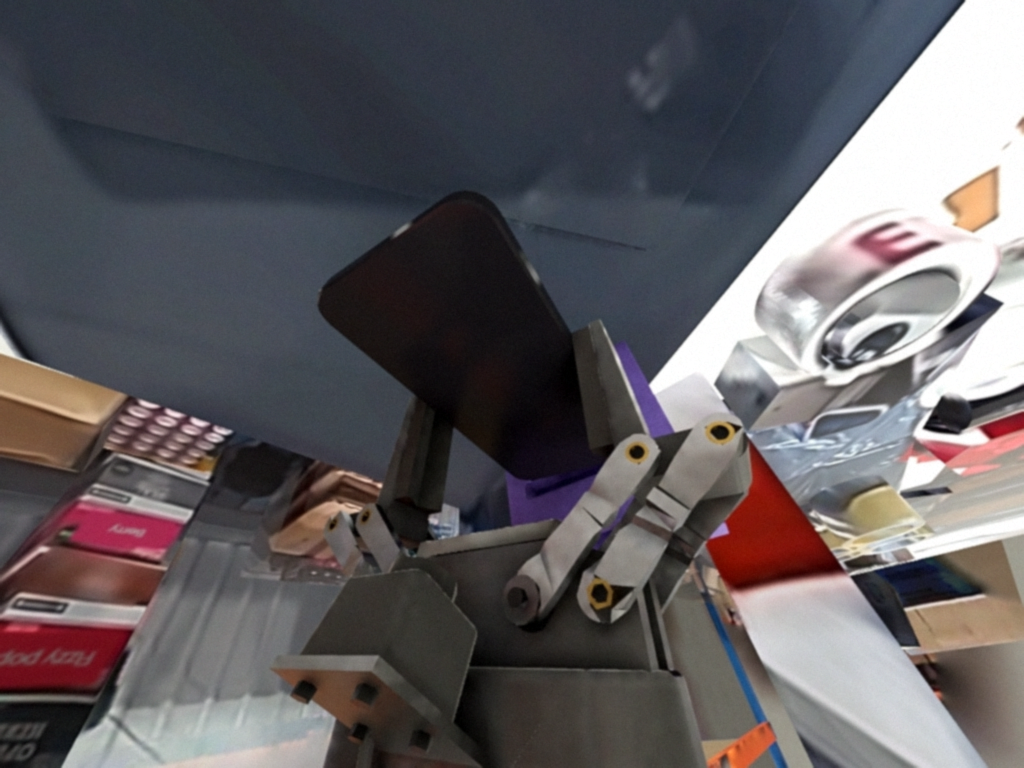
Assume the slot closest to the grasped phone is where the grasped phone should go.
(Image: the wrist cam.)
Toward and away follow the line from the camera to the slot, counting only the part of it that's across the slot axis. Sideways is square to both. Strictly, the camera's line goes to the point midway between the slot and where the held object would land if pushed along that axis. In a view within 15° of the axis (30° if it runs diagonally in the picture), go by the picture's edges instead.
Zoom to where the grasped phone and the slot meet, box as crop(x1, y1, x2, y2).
crop(240, 160, 740, 660)
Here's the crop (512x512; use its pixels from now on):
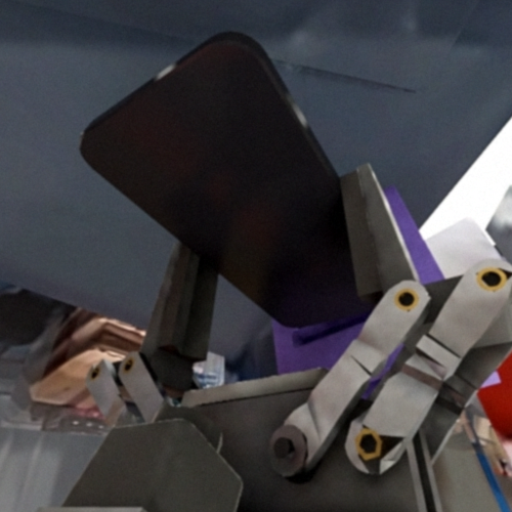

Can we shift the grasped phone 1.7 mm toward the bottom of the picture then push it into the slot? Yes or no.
No. Swing the grasped phone's back end 3° toward the bottom of the picture and 3° to the near side, pivoting on its leading end. Roll it 8° counterclockwise, as seen from its back end. Then make that move, and slide it straight in.

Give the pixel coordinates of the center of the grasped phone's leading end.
(342, 311)

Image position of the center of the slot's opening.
(346, 319)

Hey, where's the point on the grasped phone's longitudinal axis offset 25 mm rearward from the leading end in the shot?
(325, 292)

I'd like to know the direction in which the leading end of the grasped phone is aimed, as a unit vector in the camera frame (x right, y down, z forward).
[0.51, 0.60, 0.62]

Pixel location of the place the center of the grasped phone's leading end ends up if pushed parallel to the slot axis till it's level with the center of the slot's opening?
(348, 317)
